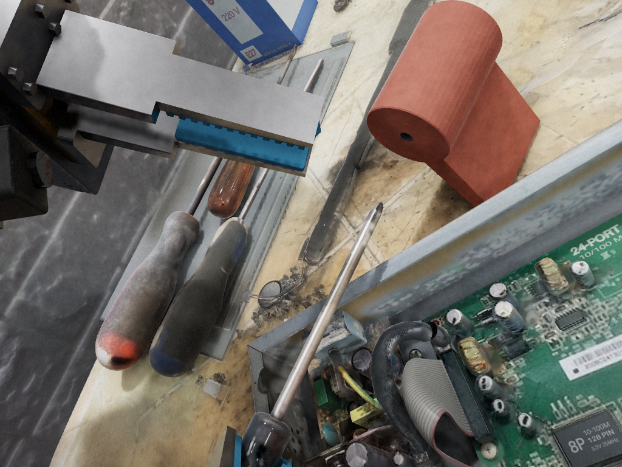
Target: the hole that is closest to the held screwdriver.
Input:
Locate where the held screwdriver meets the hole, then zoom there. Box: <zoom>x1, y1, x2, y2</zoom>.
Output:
<zoom>280, 70, 490, 280</zoom>
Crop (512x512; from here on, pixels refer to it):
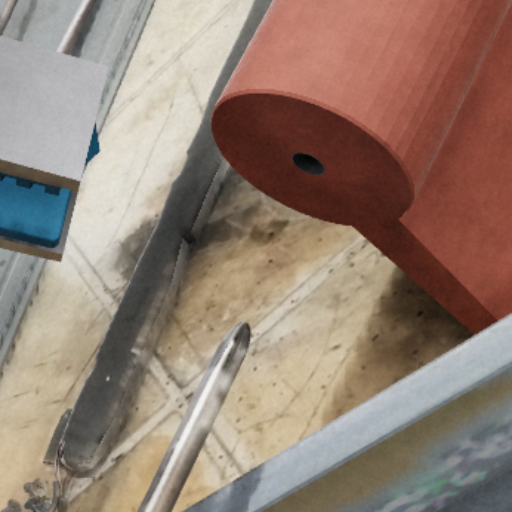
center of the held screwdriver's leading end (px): (245, 322)
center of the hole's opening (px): (308, 163)

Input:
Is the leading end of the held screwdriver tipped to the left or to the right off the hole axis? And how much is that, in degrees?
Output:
left, 1°
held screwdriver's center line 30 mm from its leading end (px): (174, 468)
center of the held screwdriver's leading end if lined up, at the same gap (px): (229, 314)

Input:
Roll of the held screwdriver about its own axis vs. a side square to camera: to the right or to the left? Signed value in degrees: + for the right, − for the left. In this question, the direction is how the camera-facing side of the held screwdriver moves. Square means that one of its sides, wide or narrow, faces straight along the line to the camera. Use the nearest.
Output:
+32
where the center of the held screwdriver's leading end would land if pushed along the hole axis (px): (324, 171)

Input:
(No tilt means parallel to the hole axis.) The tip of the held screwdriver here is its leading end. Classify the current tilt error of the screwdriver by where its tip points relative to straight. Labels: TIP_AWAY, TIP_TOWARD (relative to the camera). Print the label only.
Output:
TIP_AWAY

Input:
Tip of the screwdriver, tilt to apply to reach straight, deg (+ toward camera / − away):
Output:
3°
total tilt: 3°
